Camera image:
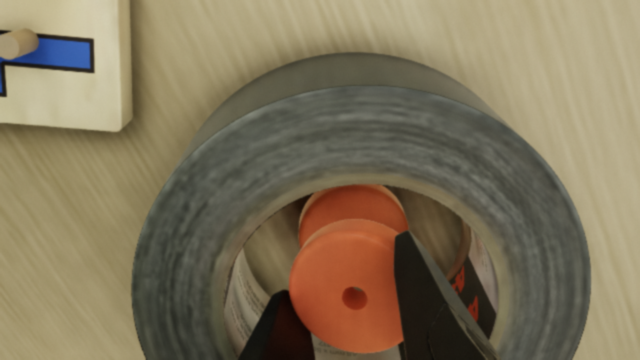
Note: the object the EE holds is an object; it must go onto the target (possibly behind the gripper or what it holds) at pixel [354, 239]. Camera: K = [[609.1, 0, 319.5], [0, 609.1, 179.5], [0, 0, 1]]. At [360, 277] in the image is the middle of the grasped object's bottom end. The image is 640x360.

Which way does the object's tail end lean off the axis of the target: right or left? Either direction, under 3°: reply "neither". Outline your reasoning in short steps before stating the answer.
Leading end at [360, 277]
10 mm back along its center line: [353, 295]
If it were straight, that would be at [363, 297]
The difference has a component of 9.6 px left
At about 3.78 px/mm, that's 9.6 / 3.78 = 2.5 mm
Its tail end leans asin(2.5 / 10) = 14° that way, so its leading end points right
Answer: left

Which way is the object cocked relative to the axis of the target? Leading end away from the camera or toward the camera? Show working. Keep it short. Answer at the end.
Leading end at [360, 277]
10 mm back along its center line: [353, 295]
If it were straight, that would be at [363, 297]
The difference has a component of 1.9 px toward the camera
At about 3.25 px/mm, that's 1.9 / 3.25 = 0.6 mm
Its tail end leans asin(0.6 / 10) = 3° that way, so its leading end points away from the camera
Answer: away

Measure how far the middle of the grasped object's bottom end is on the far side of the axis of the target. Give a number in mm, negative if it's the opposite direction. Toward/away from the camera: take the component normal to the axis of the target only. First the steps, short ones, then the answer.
Leading end at [360, 277], target at [354, 239]
Gap along the axis ≈ 32.5 mm
Pushed straight on, it lands at [353, 227]
Its miss has a component of 11.4 px toward the camera
Scale that way ≈ 2.72 px/mm
Offset = 11.4 / 2.72 = 4.2 mm
Answer: -4.2
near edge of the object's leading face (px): [353, 217]
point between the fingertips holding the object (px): [345, 275]
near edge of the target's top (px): [346, 187]
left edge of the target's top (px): [298, 246]
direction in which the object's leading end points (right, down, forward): [0.25, -0.33, 0.91]
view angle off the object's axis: 31°
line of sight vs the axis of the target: 27°
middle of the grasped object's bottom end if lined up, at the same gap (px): [361, 291]
